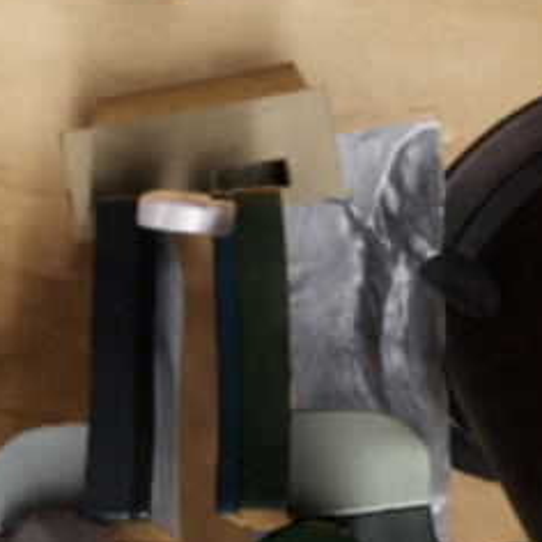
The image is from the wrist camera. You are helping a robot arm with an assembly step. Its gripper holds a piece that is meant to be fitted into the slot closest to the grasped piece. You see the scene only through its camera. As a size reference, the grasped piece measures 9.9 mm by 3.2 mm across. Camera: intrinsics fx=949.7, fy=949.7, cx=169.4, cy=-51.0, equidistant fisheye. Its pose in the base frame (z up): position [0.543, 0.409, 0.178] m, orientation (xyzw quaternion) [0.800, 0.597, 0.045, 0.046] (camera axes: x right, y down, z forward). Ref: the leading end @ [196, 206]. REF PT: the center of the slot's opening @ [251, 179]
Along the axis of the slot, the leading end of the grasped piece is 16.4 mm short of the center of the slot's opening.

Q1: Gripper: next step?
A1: Turn the piece 16 degrees counterclockwise, as seen from its rear end. Move the piece 6.7 mm right and 3.1 mm up in the image. Then push it straight in.
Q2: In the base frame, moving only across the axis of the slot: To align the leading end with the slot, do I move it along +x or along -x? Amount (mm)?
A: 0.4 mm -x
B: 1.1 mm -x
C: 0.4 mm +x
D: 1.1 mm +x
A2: B
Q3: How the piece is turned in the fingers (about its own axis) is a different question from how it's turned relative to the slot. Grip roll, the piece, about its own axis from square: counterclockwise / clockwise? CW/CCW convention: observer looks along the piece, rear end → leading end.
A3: clockwise
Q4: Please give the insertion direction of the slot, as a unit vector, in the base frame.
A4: [0.37, 0.00, -0.93]
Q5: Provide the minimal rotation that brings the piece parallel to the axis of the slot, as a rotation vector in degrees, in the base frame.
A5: [0, 0, 0]
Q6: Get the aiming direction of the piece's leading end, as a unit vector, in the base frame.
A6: [0.36, 0.00, -0.93]
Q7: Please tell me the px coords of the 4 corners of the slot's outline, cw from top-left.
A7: [210, 171], [286, 157], [292, 187], [215, 201]
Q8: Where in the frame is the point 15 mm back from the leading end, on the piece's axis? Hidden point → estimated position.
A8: [188, 212]
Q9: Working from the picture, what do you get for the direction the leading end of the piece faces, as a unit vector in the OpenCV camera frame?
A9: [0.09, 0.22, 0.97]
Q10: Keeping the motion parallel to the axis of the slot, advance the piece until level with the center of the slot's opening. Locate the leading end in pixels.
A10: [203, 201]
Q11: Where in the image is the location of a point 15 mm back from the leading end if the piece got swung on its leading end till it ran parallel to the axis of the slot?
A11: [188, 211]
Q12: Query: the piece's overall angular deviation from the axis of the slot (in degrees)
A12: 0
